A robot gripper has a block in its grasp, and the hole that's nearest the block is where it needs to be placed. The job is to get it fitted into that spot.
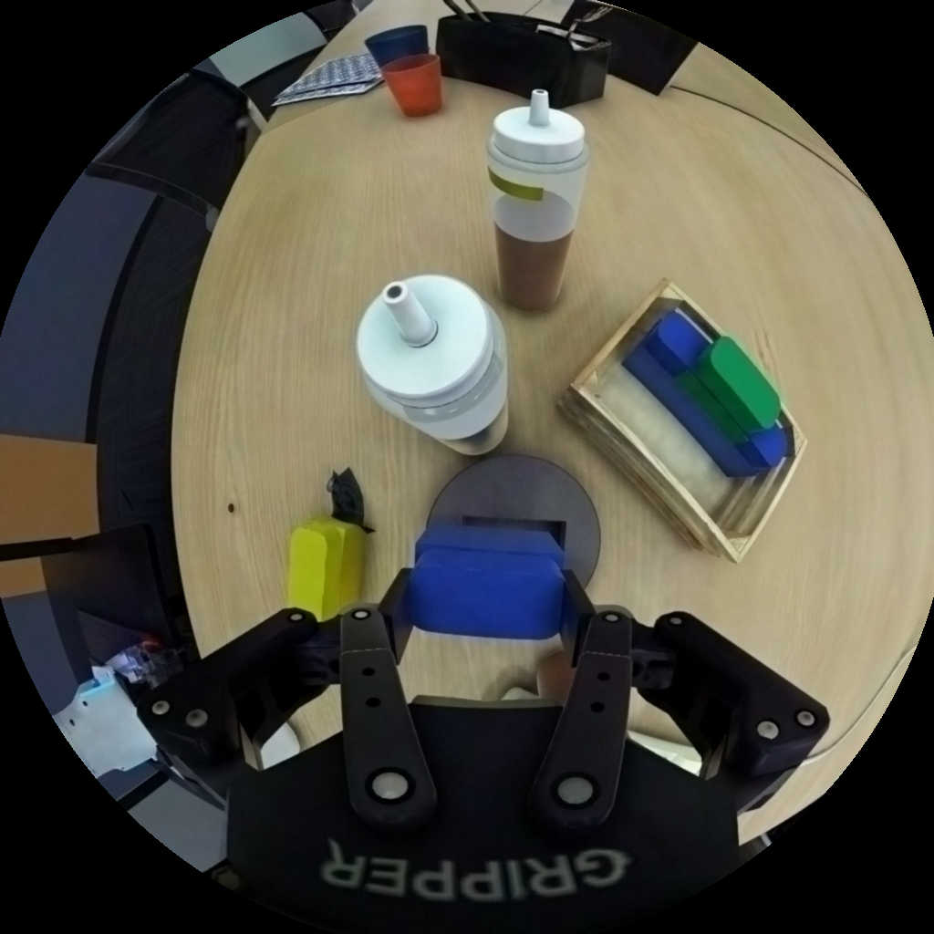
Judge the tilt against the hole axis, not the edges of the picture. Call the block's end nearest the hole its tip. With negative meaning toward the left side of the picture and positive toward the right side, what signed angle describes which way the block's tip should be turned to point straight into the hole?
+4°

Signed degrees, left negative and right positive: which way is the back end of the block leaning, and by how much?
+4°

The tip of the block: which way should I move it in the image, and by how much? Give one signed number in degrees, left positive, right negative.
-4°

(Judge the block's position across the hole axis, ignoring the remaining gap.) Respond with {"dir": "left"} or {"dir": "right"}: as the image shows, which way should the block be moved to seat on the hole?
{"dir": "right"}

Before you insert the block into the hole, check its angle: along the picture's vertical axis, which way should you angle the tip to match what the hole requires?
Down

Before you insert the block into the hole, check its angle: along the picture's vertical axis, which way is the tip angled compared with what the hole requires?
Up
